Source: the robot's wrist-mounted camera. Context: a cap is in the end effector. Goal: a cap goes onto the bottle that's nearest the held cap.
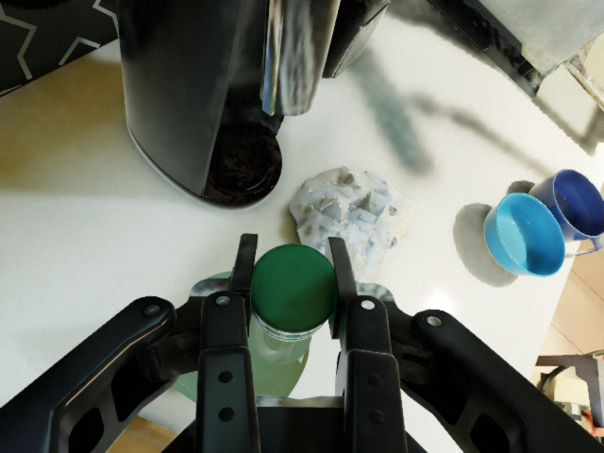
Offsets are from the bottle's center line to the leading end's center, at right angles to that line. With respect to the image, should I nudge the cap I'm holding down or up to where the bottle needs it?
down
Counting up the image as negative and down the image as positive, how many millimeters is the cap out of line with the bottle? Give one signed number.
-9.4 mm
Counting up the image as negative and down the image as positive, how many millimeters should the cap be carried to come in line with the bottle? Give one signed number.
+9.4 mm
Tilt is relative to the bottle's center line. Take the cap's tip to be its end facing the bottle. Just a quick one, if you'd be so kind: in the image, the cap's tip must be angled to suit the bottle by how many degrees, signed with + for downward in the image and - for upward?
-9°
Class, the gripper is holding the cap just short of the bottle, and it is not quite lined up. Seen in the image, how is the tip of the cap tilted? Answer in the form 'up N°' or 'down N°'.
down 9°
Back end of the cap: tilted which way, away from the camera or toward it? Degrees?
Toward the camera, 13°
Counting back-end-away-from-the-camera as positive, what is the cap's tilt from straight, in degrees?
-13 degrees
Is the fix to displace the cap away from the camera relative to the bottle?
No
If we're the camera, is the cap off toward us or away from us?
away from us
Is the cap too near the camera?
No
